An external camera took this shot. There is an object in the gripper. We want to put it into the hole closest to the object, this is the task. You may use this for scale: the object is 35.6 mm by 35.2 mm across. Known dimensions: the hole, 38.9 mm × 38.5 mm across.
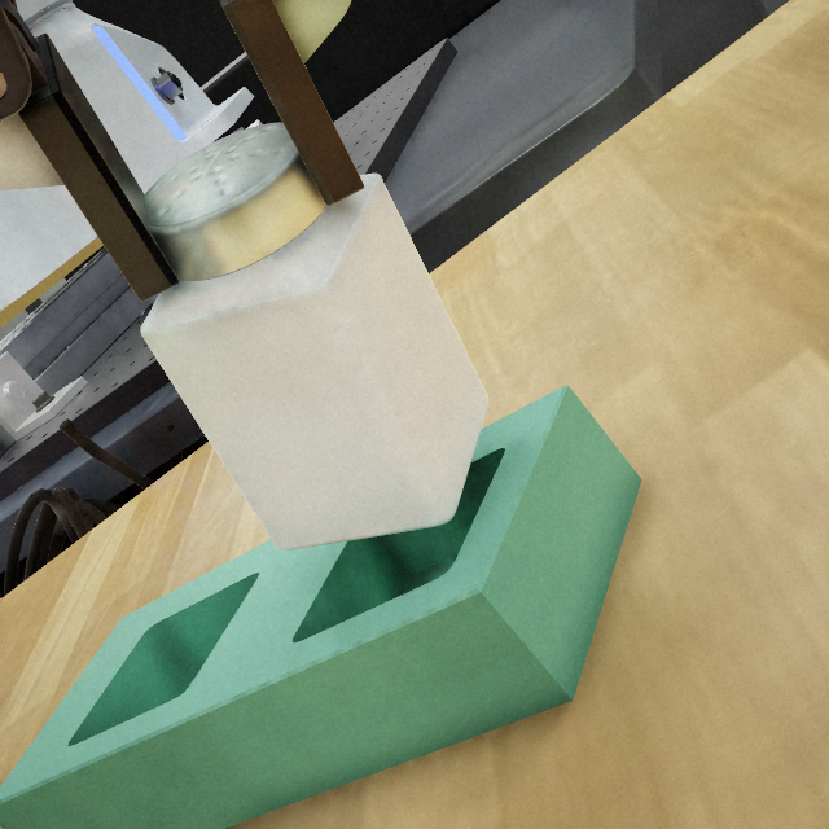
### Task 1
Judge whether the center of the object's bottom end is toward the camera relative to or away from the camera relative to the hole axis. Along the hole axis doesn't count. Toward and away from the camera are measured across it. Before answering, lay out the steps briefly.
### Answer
Lower end at (387, 476), hole at (400, 543)
Gap along the axis ≈ 10.4 mm
Pushed straight in, it lands at (422, 517)
Its miss has a component of 5.0 px away from the camera
Scale that way ≈ 1.79 px/mm
Offset = 5.0 / 1.79 = 2.8 mm
Answer: Away

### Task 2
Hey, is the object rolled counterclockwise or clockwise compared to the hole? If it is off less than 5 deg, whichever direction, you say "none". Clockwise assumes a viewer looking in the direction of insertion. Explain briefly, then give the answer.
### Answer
Across its lower end, its midline runs from (303, 491) to (476, 459)
Matched to the hole, that would run from (303, 490) to (476, 460)
So it's rolled about 1° counterclockwise
Answer: none

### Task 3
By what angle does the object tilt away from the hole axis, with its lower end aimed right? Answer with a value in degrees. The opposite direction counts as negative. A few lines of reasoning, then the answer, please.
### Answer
Lower end at (387, 476)
50 mm back along its center line: (262, 251)
If it were straight, that would be at (208, 263)
The difference has a component of 46.6 px right
At about 5.96 px/mm, that's 46.6 / 5.96 = 7.8 mm
Its upper end leans asin(7.8 / 50) = 9° that way, so its lower end points left
Answer: -9

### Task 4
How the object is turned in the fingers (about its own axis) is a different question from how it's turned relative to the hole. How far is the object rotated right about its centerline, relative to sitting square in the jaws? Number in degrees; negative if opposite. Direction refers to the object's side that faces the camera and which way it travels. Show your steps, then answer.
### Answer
Across its lower end, its midline runs from (303, 491) to (476, 459)
Square in the fingers, that would run from (300, 520) to (475, 431)
So it's rolled about 28° left
Answer: -28

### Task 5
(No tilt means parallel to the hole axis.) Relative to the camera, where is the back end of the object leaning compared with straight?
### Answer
Toward the camera

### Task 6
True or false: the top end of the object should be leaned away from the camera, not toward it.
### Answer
True

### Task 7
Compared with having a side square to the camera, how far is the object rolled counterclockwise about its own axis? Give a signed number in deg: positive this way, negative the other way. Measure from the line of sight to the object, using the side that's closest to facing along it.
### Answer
-32

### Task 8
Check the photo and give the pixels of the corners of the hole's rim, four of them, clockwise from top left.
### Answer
(359, 519), (509, 443), (449, 573), (287, 647)

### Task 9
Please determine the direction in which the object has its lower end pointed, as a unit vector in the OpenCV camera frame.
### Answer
[0.40, 0.76, 0.52]

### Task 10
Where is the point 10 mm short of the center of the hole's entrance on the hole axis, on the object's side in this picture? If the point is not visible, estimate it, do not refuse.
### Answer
(365, 503)

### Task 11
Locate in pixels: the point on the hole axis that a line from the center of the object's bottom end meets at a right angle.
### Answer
(364, 501)
